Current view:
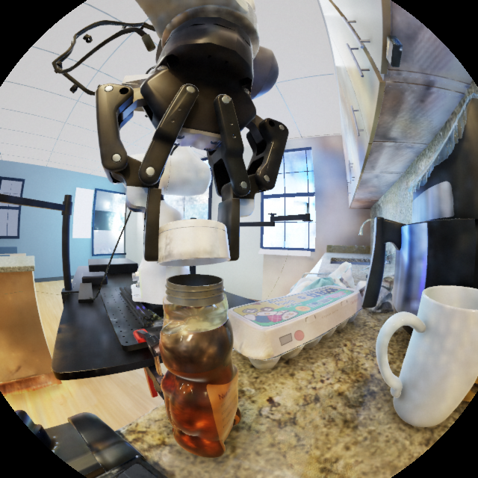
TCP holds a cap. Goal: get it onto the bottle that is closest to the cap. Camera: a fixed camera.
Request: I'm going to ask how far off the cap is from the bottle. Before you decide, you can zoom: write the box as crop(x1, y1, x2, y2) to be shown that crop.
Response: crop(130, 220, 230, 320)
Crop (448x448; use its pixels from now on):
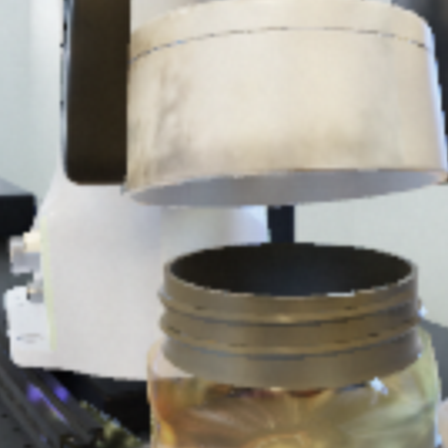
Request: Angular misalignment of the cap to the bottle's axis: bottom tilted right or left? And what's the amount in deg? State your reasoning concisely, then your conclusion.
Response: Bottom at (285, 191)
10 mm back along its center line: (280, 111)
If it were straight, that would be at (286, 110)
The difference has a component of 5.5 px left
At about 8.01 px/mm, that's 5.5 / 8.01 = 0.7 mm
Its top leans asin(0.7 / 10) = 4° that way, so its bottom points right
=> right, 4°
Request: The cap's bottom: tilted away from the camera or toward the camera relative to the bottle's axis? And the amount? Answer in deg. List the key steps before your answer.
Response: If it were straight, the cap would be seen about 83° from end-on
It's seen about 96° from end-on
Its top leans 96 - 83 = 13° away from the camera, so its bottom points toward the camera
=> toward, 13°
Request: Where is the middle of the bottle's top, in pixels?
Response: (290, 266)
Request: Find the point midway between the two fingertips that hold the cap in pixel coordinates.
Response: (272, 183)
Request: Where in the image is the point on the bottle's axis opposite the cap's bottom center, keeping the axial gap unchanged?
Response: (290, 188)
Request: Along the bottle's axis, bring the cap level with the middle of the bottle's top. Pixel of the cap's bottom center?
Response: (286, 272)
